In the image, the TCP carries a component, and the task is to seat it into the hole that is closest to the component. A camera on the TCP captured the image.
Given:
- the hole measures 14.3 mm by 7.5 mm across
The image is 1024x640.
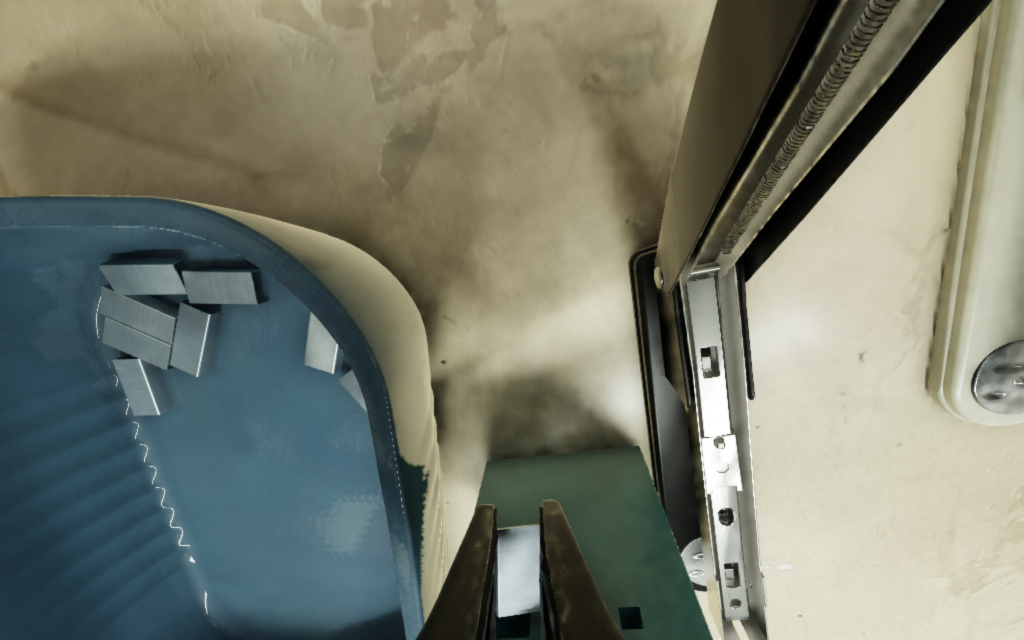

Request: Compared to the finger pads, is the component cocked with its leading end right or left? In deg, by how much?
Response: Left, 1°

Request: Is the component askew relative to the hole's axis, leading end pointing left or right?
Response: Left

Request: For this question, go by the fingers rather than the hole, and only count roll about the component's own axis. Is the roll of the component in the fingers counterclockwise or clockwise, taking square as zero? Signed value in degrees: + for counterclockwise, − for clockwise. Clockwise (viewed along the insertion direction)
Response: 9

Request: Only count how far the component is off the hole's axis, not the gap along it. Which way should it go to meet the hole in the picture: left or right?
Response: Left

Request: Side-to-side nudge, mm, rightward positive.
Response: -5.4 mm

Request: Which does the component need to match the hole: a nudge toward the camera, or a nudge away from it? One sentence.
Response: It needs a nudge toward the camera.

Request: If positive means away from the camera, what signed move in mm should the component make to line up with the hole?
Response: -1.0 mm

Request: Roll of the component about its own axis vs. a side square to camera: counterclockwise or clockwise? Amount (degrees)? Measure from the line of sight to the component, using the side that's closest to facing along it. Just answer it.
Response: Counterclockwise, 9°

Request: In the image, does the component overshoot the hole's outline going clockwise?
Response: No.

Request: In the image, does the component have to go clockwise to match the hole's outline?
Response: Yes.
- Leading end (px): (519, 602)
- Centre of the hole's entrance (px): (503, 622)
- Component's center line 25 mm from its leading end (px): (519, 522)
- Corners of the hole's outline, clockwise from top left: (479, 609), (530, 607), (529, 637), (474, 639)
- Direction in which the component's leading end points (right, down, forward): [0.01, 0.97, 0.24]
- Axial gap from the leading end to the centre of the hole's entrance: 3.1 mm
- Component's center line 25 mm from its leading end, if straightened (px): (501, 526)
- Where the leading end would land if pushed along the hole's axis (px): (521, 611)
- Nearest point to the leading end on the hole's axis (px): (501, 614)
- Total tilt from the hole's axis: 10°
